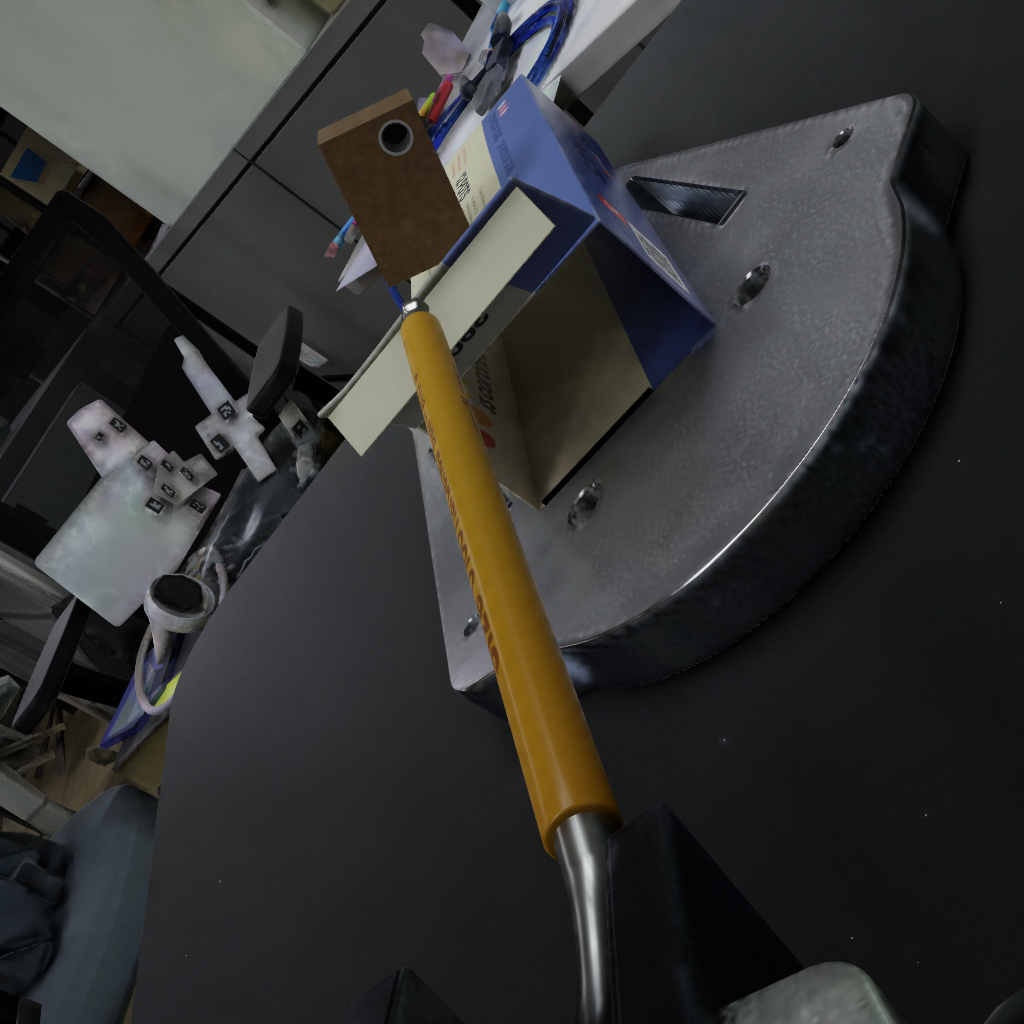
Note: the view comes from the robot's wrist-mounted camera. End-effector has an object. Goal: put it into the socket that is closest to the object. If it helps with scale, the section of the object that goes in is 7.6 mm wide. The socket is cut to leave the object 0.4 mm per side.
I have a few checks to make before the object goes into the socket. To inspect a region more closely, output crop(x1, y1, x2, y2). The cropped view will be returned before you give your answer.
crop(190, 90, 510, 410)
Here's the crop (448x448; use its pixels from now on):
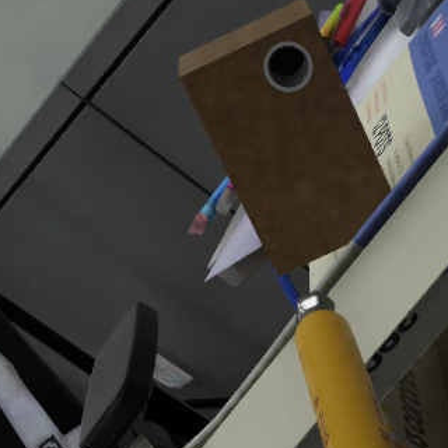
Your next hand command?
Tilt the object's tail end 2 degrees left and 4 degrees up in the image, pivoting on its leading end. Move the object 5 mm right and 10 mm up in the image. Then guide it straight in.
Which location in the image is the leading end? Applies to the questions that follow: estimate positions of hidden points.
[313, 306]
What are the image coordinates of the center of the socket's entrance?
[288, 66]
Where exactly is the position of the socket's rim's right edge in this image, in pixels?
[308, 66]
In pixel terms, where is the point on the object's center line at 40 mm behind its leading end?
[351, 423]
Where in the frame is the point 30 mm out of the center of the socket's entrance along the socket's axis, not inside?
[296, 91]
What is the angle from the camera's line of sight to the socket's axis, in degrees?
9 degrees
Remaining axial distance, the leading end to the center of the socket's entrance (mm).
Hard to tell from nearly end-on: roughly 117 to 155 mm. A side view would help.
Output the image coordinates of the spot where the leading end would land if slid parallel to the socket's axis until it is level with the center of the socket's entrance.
[267, 115]
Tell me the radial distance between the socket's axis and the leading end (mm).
11 mm
